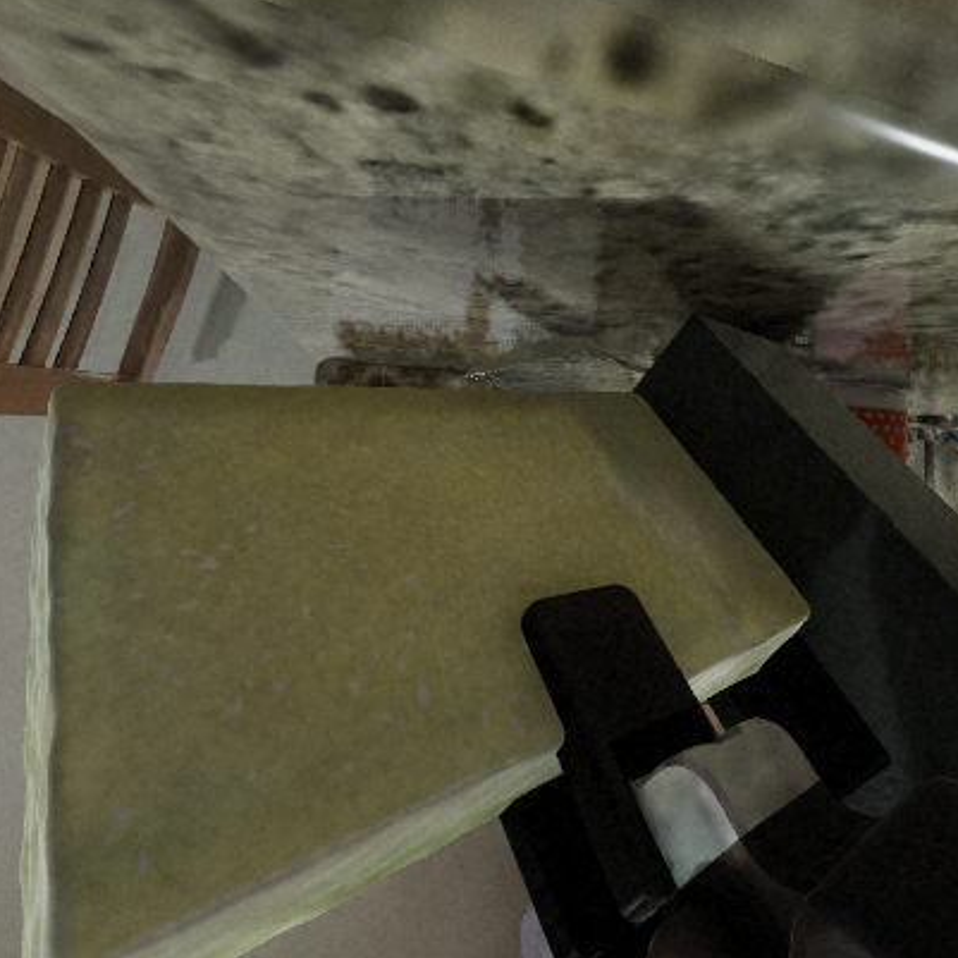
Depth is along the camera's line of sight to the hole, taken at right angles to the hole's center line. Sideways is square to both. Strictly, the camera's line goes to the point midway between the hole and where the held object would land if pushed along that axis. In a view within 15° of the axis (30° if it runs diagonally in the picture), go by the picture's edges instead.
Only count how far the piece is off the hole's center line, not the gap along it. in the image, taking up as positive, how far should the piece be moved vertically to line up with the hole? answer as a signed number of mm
-30.3 mm
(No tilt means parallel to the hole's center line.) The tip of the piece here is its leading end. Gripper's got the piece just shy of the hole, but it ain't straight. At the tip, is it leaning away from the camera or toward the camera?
Toward
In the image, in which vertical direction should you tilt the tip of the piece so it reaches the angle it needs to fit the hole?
Down
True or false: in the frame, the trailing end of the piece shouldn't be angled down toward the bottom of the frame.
True
